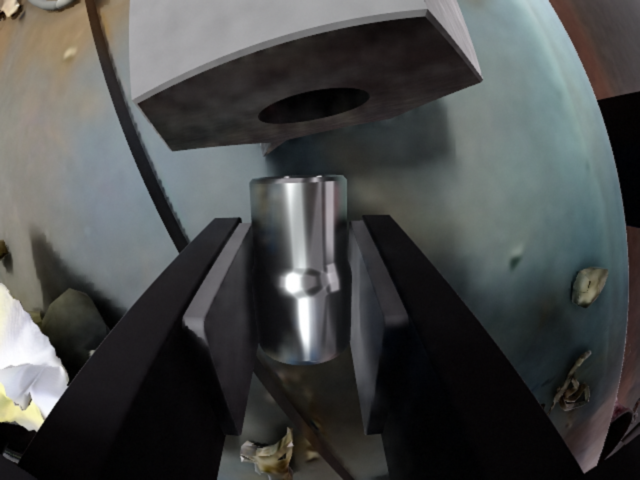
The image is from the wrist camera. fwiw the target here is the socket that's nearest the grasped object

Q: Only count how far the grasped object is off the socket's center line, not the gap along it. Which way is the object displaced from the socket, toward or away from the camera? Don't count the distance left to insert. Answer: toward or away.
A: toward

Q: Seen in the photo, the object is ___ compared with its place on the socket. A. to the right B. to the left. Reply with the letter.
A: B

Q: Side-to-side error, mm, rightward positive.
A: -6.2 mm

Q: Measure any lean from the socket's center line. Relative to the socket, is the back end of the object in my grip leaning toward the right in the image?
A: No

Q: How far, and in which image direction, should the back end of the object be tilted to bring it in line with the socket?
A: 10° to the right

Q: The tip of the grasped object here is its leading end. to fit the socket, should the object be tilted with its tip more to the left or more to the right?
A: left

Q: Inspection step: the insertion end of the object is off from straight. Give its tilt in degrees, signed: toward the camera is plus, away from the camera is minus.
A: 4°

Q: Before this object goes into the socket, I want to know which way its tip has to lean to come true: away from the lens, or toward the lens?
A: Away from the lens

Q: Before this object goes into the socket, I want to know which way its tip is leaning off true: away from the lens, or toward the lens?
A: Toward the lens
